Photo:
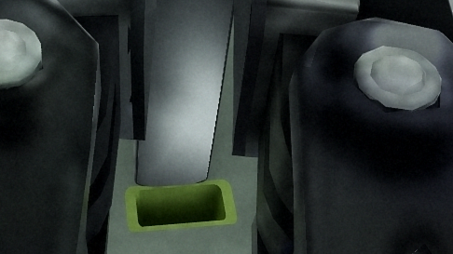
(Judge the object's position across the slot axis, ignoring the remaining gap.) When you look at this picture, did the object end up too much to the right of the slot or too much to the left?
left

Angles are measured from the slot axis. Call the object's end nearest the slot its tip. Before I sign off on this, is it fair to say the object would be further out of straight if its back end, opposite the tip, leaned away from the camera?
Yes

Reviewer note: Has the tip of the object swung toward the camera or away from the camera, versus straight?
The tip has swung 4° toward the camera.

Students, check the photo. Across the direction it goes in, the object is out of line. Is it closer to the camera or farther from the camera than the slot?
Closer

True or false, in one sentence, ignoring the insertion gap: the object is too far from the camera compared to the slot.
False, it is not too far from the camera.

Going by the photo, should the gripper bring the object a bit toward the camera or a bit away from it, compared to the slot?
A bit away from the camera, 9 mm.
